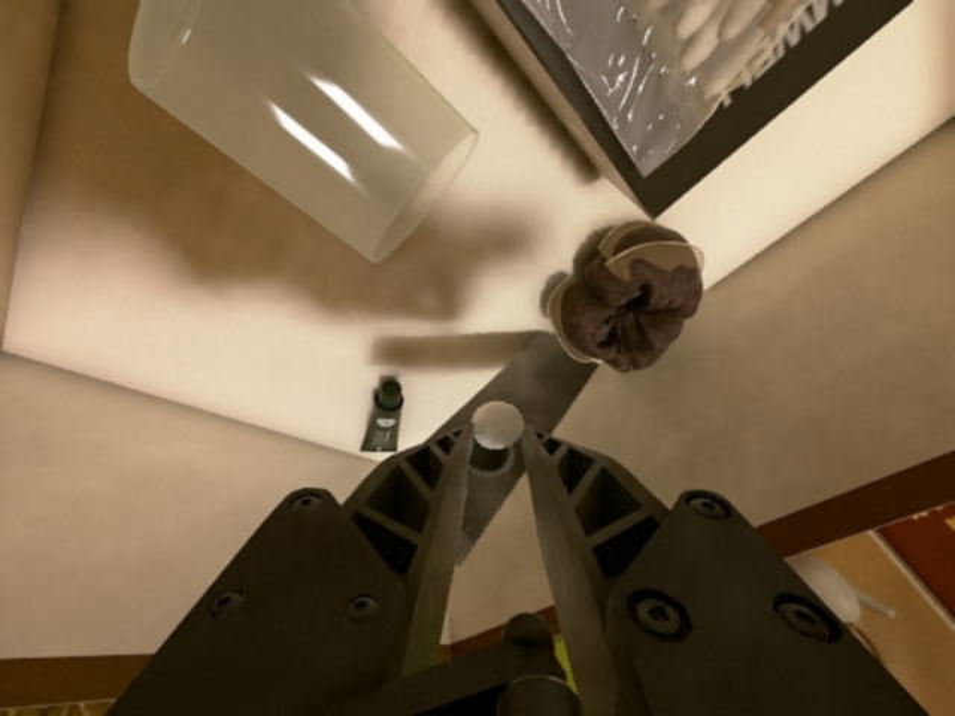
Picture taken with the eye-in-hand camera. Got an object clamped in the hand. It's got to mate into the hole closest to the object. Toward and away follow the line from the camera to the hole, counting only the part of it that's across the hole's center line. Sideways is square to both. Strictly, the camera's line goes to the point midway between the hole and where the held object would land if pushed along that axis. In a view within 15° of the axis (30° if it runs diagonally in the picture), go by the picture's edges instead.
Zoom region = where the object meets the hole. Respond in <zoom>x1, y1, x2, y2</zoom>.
<zoom>390, 340, 540, 490</zoom>
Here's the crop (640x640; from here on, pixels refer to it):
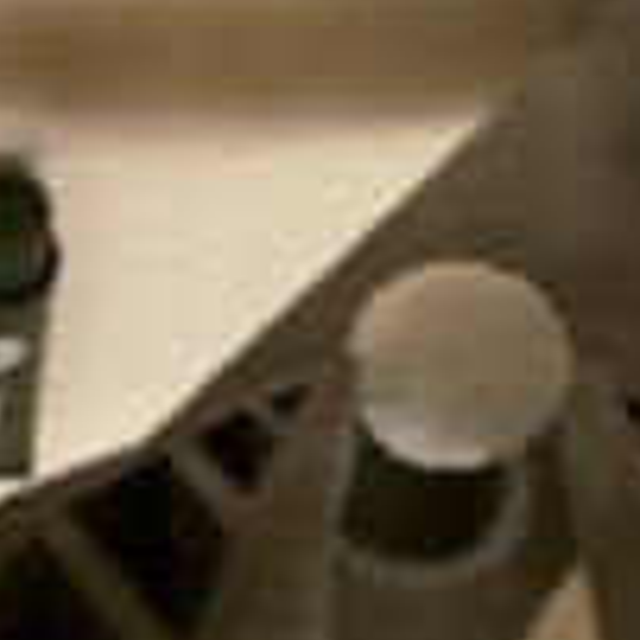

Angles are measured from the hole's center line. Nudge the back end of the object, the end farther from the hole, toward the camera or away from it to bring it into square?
Away from it

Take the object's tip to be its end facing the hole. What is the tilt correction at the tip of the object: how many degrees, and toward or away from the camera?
33.8° toward the camera
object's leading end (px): (443, 365)
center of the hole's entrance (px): (401, 462)
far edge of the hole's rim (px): (439, 384)
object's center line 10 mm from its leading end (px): (474, 361)
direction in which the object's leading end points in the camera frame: [-0.18, 0.20, 0.96]
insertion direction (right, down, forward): [-0.27, 0.71, 0.65]
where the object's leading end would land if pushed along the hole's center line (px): (398, 456)
